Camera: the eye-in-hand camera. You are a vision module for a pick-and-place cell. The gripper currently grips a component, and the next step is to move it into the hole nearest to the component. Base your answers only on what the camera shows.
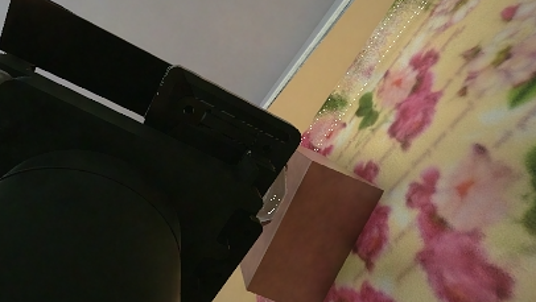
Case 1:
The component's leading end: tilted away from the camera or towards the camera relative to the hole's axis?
away
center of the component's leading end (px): (263, 189)
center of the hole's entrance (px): (266, 191)
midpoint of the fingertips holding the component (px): (186, 150)
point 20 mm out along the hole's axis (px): (241, 181)
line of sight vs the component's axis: 53 deg
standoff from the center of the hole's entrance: 6.4 mm
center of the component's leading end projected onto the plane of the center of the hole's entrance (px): (271, 192)
